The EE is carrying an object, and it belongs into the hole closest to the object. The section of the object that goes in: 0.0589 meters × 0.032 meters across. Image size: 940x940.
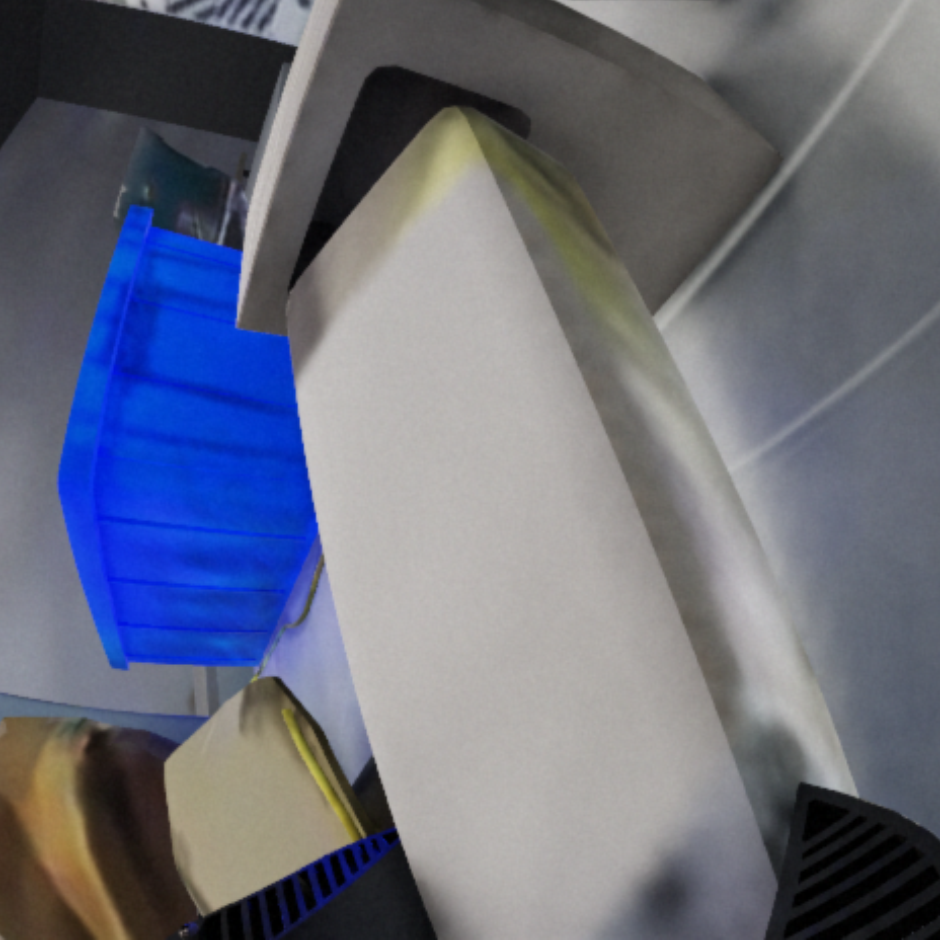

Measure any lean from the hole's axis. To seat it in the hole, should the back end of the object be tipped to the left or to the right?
left
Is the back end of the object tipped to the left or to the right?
right
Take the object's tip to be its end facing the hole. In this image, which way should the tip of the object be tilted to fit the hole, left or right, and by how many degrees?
Right, 3 degrees
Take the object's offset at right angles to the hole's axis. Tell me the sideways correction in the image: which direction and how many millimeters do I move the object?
Left, 3.1 mm
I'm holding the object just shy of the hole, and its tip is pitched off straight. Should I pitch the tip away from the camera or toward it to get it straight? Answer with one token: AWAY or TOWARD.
AWAY
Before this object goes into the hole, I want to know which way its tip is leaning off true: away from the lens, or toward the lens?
Toward the lens
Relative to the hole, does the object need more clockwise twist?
No.
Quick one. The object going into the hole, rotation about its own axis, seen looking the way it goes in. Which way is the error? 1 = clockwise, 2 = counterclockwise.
1
